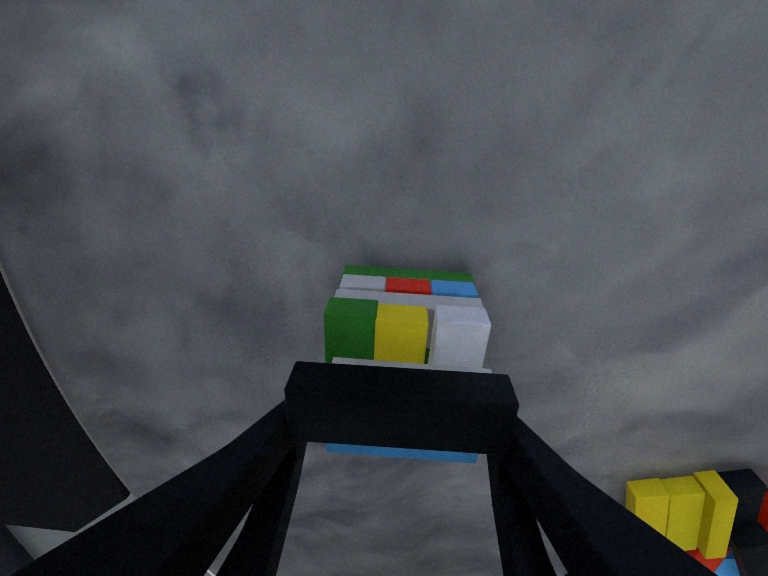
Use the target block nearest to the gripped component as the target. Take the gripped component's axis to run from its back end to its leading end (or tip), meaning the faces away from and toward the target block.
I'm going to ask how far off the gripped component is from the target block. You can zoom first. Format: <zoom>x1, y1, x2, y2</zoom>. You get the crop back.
<zoom>260, 210, 590, 540</zoom>
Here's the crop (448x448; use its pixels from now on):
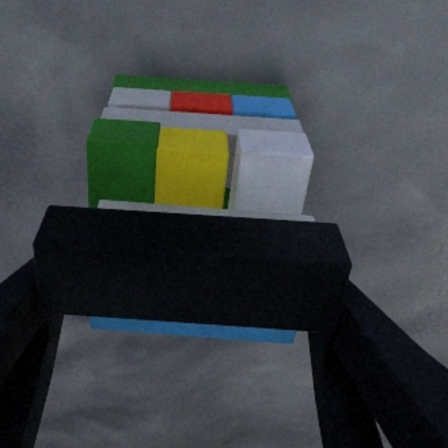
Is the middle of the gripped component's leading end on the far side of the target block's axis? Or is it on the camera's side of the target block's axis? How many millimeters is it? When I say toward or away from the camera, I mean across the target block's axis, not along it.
3.0 mm to the camera's side
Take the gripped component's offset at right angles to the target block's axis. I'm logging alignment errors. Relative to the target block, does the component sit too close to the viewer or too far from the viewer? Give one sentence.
It sits too close to the viewer.
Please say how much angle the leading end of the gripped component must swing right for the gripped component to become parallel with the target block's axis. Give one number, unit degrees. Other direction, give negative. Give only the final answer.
0
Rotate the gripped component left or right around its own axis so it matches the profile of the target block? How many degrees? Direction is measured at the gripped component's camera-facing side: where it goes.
1 degree right
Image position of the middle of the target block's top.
(190, 179)
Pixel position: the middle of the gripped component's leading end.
(189, 247)
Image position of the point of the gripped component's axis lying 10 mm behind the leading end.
(188, 290)
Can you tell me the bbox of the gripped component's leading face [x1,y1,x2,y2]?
[47, 203, 338, 288]
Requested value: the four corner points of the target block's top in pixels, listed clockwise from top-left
(155, 147), (231, 152), (224, 209), (153, 204)
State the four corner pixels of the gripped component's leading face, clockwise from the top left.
(47, 203), (338, 221), (321, 288), (53, 270)
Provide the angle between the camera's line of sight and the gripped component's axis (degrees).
43
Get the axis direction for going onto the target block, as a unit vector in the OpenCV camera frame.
[0.05, -0.46, 0.89]
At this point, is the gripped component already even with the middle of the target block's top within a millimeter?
No
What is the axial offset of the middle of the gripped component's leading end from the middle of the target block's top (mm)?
25.4
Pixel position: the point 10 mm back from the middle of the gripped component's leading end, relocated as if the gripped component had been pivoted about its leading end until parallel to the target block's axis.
(188, 290)
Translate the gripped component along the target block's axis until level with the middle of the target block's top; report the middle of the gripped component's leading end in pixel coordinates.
(190, 168)
